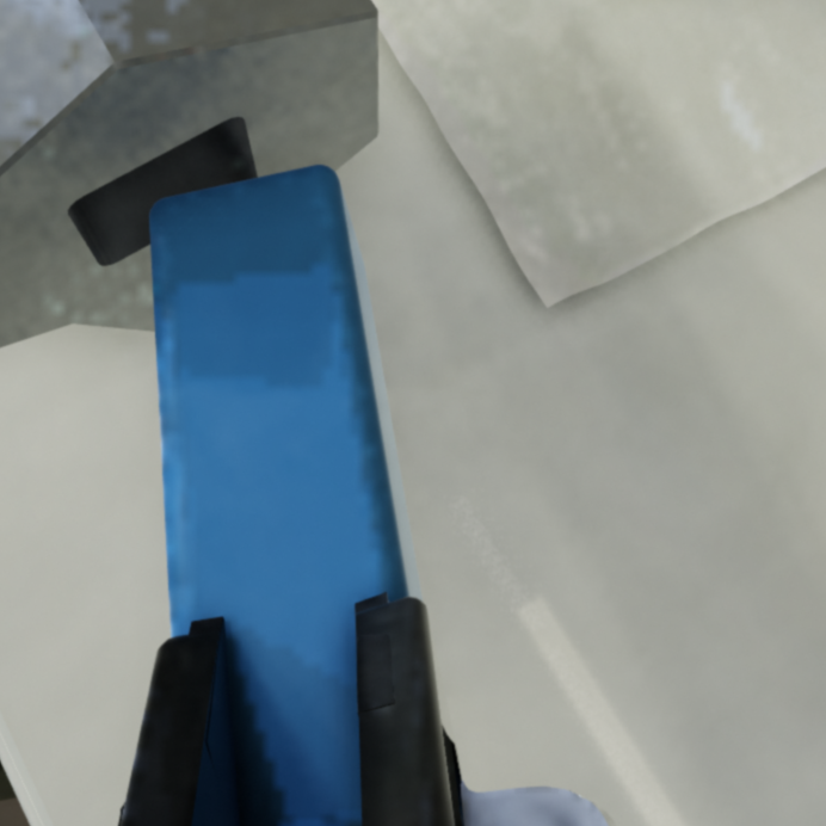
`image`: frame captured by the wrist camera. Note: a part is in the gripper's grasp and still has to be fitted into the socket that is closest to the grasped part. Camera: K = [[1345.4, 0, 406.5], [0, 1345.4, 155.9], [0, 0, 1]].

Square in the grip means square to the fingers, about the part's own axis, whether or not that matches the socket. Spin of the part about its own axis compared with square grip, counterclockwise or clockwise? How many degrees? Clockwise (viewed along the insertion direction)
2° counterclockwise
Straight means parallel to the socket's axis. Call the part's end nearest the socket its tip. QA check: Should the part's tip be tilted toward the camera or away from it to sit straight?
The tip should be tilted 19° toward the camera.
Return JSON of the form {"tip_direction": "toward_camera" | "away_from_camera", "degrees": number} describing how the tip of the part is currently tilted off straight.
{"tip_direction": "away_from_camera", "degrees": 19}
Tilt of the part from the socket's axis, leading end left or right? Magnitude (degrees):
20° right
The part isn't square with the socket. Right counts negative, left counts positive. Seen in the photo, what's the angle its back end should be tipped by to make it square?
-20°
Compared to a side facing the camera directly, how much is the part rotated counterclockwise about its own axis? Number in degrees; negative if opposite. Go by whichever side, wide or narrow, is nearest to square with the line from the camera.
9
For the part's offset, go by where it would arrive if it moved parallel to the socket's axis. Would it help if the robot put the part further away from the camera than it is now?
Yes
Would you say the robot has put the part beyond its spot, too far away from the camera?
No
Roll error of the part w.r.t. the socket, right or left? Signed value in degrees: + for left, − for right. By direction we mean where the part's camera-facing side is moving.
3
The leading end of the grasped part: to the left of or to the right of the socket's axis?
Right
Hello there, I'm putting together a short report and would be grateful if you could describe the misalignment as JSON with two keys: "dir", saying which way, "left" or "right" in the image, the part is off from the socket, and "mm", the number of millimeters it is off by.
{"dir": "right", "mm": 7.9}
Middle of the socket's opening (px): [169, 194]
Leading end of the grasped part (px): [259, 228]
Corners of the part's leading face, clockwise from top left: [145, 194], [331, 153], [363, 259], [194, 295]
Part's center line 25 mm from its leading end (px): [279, 396]
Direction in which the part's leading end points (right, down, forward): [-0.16, -0.76, 0.63]
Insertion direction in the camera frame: [-0.52, -0.79, 0.32]
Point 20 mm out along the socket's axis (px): [240, 317]
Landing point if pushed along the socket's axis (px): [216, 156]
